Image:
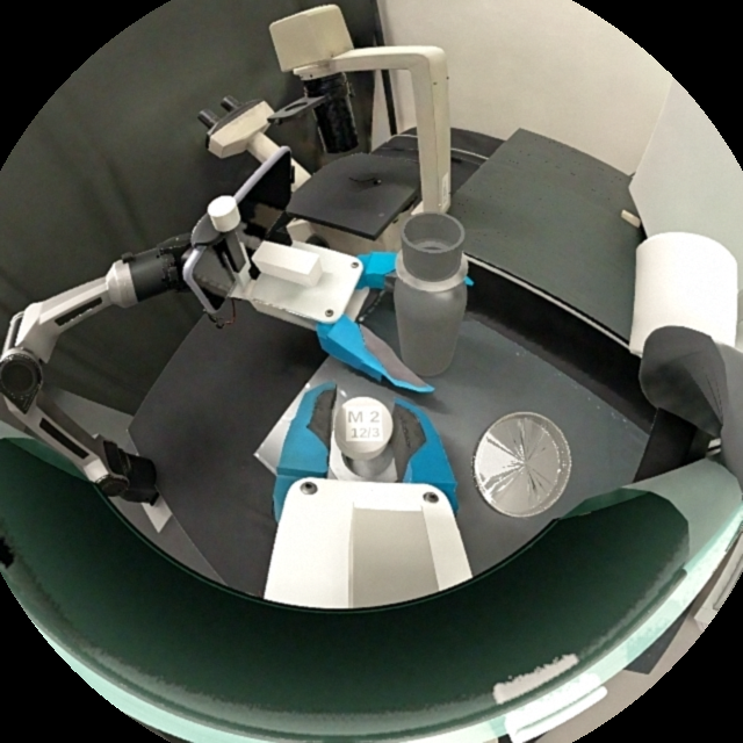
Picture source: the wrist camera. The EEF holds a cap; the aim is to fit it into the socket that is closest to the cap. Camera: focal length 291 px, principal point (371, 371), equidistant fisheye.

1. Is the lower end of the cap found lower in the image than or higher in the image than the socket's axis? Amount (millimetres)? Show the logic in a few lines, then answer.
Leading end at (361, 433), socket at (367, 450)
Gap along the axis ≈ 19.3 mm
Pushed straight in, it lands at (365, 437)
Its miss has a component of 13.4 px toward the top of the picture
Scale that way ≈ 1.21 px/mm
Offset = 13.4 / 1.21 = 11.1 mm
Final answer: Higher, 11.1 mm
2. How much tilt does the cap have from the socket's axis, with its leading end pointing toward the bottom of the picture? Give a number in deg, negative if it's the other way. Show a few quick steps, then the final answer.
Leading end at (361, 433)
20 mm back along its center line: (363, 426)
If it were straight, that would be at (356, 429)
The difference has a component of 2.5 px toward the top of the picture
At about 1.42 px/mm, that's 2.5 / 1.42 = 1.8 mm
Its tail end leans asin(1.8 / 20) = 5° that way, so its leading end points toward the bottom of the picture
Final answer: 5
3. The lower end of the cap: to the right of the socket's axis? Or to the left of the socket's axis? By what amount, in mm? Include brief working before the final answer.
Leading end at (361, 433), socket at (367, 450)
Gap along the axis ≈ 19.3 mm
Pushed straight in, it lands at (365, 437)
Its miss has a component of 1.6 px left
Scale that way ≈ 1.21 px/mm
Offset = 1.6 / 1.21 = 1.3 mm
Final answer: Left, 1.3 mm
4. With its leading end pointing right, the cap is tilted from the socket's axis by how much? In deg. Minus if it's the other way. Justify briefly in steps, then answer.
Leading end at (361, 433)
20 mm back along its center line: (363, 426)
If it were straight, that would be at (356, 429)
The difference has a component of 6.7 px right
At about 1.42 px/mm, that's 6.7 / 1.42 = 4.7 mm
Its tail end leans asin(4.7 / 20) = 14° that way, so its leading end points left
Final answer: -14
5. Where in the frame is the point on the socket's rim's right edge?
(394, 450)
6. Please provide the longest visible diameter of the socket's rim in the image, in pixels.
53 px
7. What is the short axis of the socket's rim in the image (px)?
52 px
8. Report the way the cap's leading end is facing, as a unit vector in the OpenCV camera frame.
[-0.09, 0.44, 0.89]
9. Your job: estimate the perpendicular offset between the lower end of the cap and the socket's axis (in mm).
11.2 mm
